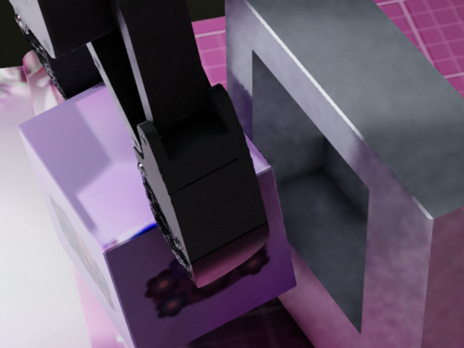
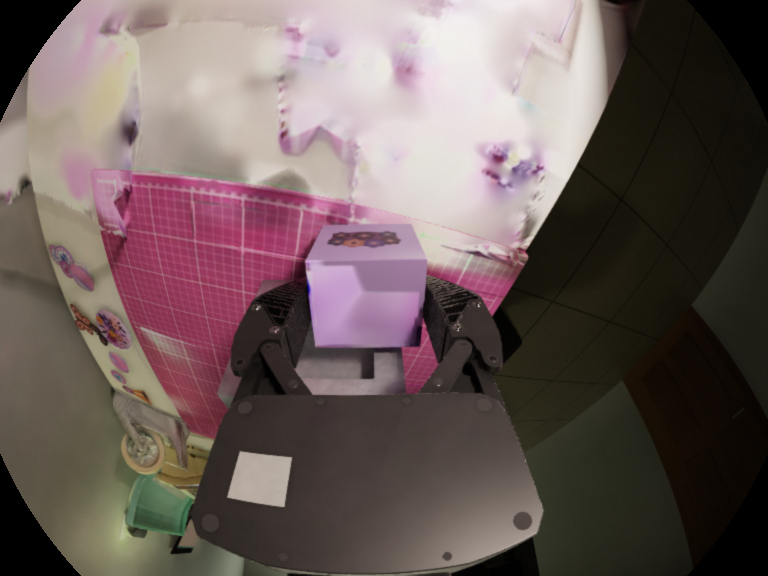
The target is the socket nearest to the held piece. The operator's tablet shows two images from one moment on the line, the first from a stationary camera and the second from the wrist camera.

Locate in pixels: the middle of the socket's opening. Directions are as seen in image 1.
(306, 192)
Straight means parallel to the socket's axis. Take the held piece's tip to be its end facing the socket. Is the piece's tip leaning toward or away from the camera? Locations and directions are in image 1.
It's leaning toward the camera.
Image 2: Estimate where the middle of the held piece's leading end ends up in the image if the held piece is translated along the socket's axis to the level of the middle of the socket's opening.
(367, 326)
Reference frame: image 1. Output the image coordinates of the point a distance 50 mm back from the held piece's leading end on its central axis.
(108, 233)
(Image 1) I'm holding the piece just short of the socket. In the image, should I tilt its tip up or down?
Down
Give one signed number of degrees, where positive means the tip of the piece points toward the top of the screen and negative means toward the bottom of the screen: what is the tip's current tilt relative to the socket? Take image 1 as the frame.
6
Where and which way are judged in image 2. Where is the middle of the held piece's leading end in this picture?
(367, 319)
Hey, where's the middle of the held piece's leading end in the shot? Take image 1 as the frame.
(238, 164)
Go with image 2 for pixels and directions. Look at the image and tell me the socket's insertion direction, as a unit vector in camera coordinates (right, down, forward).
[-0.02, 0.79, 0.62]
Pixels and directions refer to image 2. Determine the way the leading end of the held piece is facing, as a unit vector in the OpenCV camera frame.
[-0.01, 0.87, 0.49]
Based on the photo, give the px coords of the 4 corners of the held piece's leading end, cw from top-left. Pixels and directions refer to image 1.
(176, 42), (275, 165), (299, 285), (206, 163)
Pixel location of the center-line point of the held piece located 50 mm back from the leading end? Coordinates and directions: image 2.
(365, 254)
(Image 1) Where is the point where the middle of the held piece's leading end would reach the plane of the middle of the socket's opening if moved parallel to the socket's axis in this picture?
(258, 156)
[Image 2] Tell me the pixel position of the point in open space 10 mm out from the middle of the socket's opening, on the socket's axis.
(321, 329)
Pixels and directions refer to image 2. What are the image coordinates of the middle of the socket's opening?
(323, 338)
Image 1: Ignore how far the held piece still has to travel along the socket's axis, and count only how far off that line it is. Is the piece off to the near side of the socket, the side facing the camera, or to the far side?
far
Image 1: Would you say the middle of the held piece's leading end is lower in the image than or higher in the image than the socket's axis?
higher
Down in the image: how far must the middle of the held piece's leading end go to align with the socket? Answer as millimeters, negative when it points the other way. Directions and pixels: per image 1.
+17.1
